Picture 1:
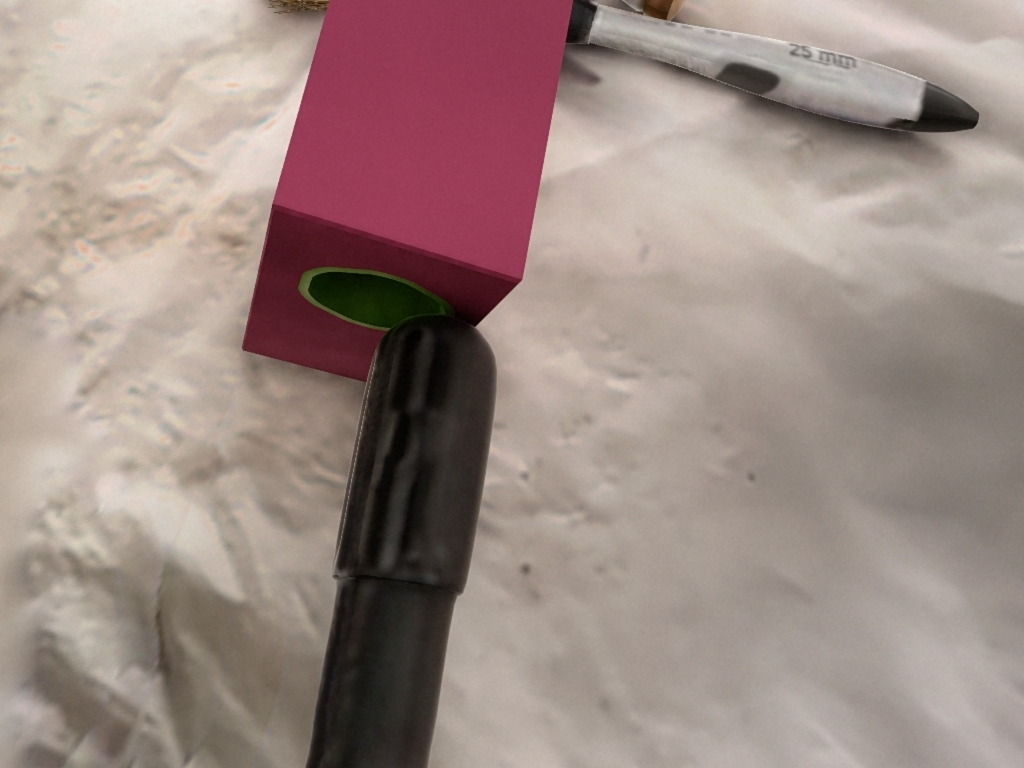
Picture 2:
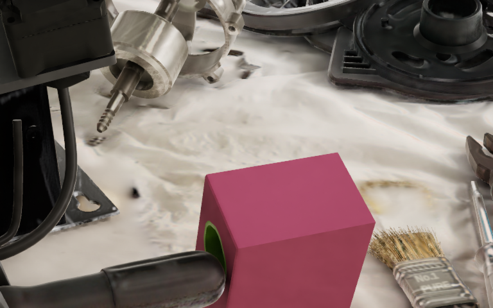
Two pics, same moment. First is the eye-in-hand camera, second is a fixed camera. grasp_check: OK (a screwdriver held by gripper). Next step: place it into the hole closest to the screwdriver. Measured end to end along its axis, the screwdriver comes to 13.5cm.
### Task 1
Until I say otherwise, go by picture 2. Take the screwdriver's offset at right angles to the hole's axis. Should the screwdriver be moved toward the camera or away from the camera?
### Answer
away from the camera

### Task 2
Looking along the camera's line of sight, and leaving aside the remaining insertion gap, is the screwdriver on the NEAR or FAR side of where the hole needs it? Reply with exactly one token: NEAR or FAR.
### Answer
NEAR

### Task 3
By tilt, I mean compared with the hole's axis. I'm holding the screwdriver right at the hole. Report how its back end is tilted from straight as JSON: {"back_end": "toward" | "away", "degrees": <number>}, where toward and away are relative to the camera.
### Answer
{"back_end": "toward", "degrees": 3}

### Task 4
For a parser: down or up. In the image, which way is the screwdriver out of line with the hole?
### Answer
down

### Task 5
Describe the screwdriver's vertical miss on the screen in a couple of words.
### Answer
Too far down
